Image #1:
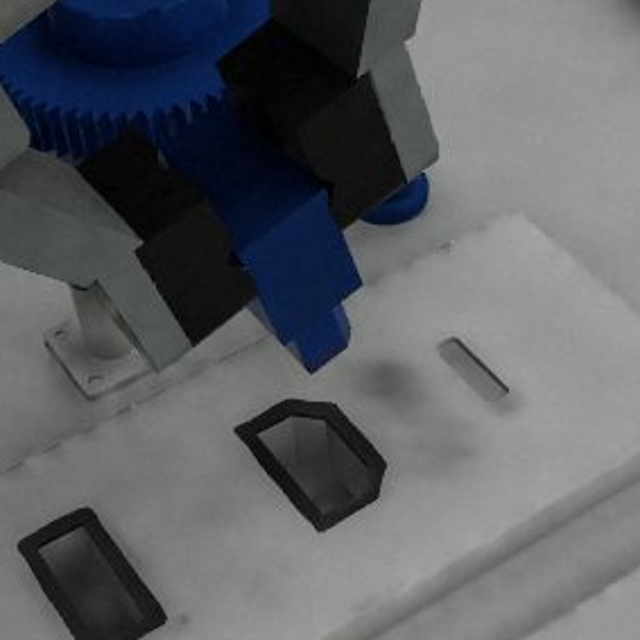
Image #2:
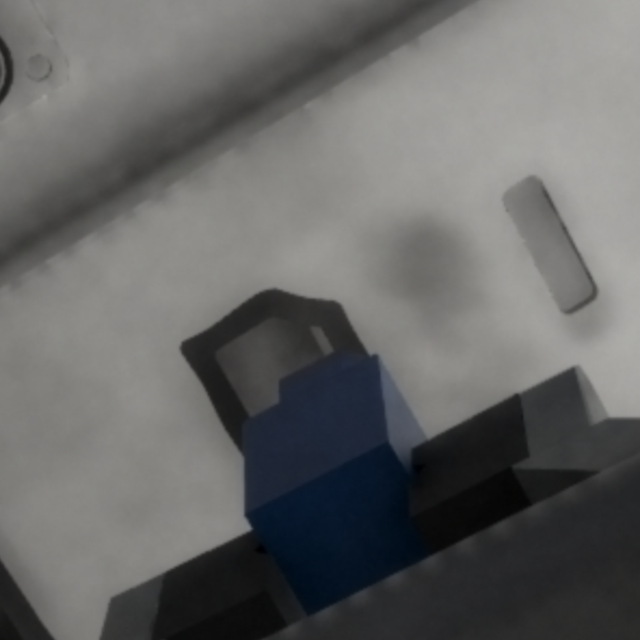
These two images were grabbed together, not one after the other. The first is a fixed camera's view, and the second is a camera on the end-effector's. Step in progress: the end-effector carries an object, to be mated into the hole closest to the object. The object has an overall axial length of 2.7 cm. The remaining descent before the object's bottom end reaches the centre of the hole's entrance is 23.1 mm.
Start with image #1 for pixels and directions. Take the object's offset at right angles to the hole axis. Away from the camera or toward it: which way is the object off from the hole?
away

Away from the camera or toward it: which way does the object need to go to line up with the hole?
toward

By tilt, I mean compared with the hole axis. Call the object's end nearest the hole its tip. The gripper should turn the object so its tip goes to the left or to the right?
So the tip goes to the left.

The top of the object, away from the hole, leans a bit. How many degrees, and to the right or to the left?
13.1° to the left

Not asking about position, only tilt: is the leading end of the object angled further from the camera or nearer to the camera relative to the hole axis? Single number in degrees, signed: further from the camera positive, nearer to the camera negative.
6.3

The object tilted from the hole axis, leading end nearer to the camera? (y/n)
No
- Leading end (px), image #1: (300,319)
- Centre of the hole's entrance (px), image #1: (317,456)
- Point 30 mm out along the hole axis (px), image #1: (301,300)
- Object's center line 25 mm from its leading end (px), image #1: (236,185)
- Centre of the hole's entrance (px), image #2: (305,406)
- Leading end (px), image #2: (367,440)
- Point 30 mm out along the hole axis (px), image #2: (395,511)
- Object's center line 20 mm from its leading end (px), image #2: (379,548)
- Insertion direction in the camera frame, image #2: [-0.25, -0.21, 0.94]
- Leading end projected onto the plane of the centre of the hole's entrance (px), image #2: (300,365)
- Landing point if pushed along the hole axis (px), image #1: (311,435)

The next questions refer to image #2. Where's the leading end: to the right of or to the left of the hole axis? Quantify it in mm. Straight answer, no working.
0 mm

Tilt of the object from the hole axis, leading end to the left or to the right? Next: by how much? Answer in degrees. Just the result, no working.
Right, 13.0 deg

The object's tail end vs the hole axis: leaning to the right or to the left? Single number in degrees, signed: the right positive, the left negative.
-13.0
